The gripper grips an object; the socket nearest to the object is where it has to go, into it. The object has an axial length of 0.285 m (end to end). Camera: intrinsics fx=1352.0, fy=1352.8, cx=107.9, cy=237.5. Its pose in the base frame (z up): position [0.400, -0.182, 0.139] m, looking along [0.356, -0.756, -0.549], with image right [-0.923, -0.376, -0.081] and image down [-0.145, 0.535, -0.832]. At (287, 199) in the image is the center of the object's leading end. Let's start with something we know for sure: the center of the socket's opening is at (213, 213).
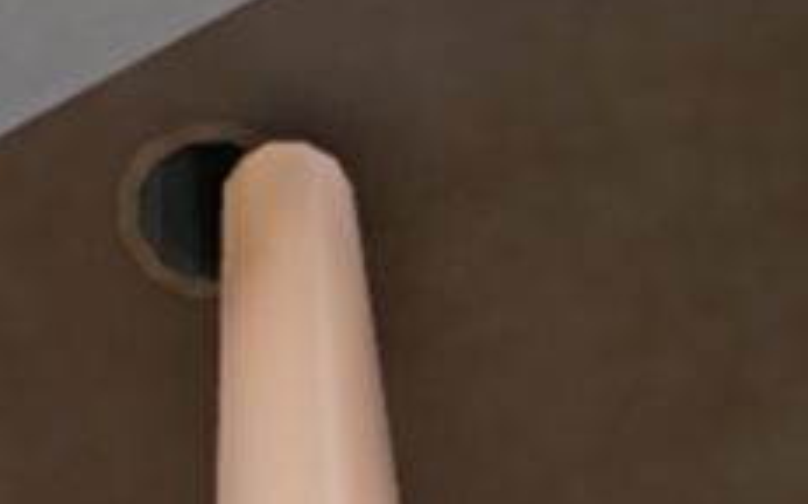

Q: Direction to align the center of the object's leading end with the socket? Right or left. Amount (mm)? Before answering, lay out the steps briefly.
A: Leading end at (287, 199), socket at (213, 213)
Gap along the axis ≈ 2.7 mm
Pushed straight in, it lands at (284, 178)
Its miss has a component of 74.1 px right
Scale that way ≈ 14.53 px/mm
Offset = 74.1 / 14.53 = 5.1 mm
Answer: Left, 5.1 mm
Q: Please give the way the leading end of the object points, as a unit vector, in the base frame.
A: [0.30, -0.95, -0.08]
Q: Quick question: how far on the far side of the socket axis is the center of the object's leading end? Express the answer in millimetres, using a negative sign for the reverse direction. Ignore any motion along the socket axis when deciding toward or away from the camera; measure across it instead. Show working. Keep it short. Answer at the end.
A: Leading end at (287, 199), socket at (213, 213)
Gap along the axis ≈ 2.7 mm
Pushed straight in, it lands at (284, 178)
Its miss has a component of 28.1 px closer to the camera
Scale that way ≈ 12.27 px/mm
Offset = 28.1 / 12.27 = 2.3 mm
Answer: -2.3
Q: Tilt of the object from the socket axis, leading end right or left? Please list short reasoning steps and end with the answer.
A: Leading end at (287, 199)
20 mm back along its center line: (295, 371)
If it were straight, that would be at (315, 393)
The difference has a component of 17.9 px left
At about 18.57 px/mm, that's 17.9 / 18.57 = 1.0 mm
Its tail end leans asin(1.0 / 20) = 3° that way, so its leading end points right
Answer: Right
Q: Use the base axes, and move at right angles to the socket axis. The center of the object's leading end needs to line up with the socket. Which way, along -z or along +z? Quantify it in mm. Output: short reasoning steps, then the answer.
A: Move right ≈ -5.1 mm, along [-0.94, -0.35, 0.06]
Move farther from the camera ≈ 2.3 mm, along [-0.06, -0.02, -1.00]
z: -5.1 × 0.06 + 2.3 × -1.0 = -2.6 mm
Answer: -z, 2.6 mm
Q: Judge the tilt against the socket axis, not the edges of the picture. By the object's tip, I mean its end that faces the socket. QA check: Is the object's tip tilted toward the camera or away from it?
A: The tip is tilted 4° away from the camera.
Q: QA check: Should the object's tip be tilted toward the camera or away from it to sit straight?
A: The tip should be tilted 4° toward the camera.
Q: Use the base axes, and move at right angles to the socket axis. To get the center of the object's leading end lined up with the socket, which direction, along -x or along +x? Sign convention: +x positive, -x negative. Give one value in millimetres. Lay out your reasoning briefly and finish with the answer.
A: Move right ≈ -5.1 mm, along [-0.94, -0.35, 0.06]
Move farther from the camera ≈ 2.3 mm, along [-0.06, -0.02, -1.00]
x: -5.1 × -0.94 + 2.3 × -0.06 = 4.7 mm
Answer: +4.7
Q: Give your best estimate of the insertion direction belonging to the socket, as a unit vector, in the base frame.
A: [0.35, -0.94, 0.00]
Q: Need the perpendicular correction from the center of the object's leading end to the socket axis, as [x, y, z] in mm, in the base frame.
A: [4.6, 1.7, -2.6]
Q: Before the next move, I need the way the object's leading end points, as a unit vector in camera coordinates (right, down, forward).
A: [0.09, -0.49, 0.87]
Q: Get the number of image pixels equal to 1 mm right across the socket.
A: 14.4
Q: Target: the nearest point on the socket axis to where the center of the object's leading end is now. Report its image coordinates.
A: (214, 235)
